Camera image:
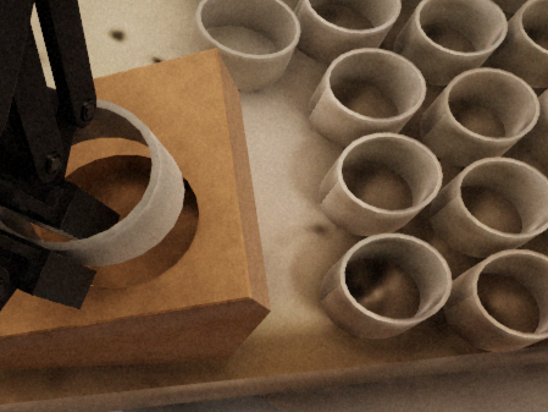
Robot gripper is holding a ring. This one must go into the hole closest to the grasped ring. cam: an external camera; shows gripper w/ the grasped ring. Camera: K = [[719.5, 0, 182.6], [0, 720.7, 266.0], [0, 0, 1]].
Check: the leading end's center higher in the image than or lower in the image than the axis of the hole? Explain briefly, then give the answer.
Leading end at (100, 198), hole at (117, 220)
Gap along the axis ≈ 8.9 mm
Pushed straight in, it lands at (116, 208)
Its miss has a component of 12.2 px up in the image
Scale that way ≈ 4.64 px/mm
Offset = 12.2 / 4.64 = 2.6 mm
Answer: Higher
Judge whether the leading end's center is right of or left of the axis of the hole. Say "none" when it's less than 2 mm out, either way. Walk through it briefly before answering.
Leading end at (100, 198), hole at (117, 220)
Gap along the axis ≈ 8.9 mm
Pushed straight in, it lands at (116, 208)
Its miss has a component of 0.8 px left
Scale that way ≈ 4.47 px/mm
Offset = 0.8 / 4.47 = 0.2 mm
Answer: none
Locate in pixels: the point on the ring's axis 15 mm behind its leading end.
(71, 177)
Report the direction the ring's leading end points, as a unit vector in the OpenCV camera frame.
[0.24, 0.16, 0.96]
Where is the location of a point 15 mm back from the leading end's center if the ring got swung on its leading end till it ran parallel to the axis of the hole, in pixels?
(69, 177)
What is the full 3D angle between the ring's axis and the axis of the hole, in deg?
2°
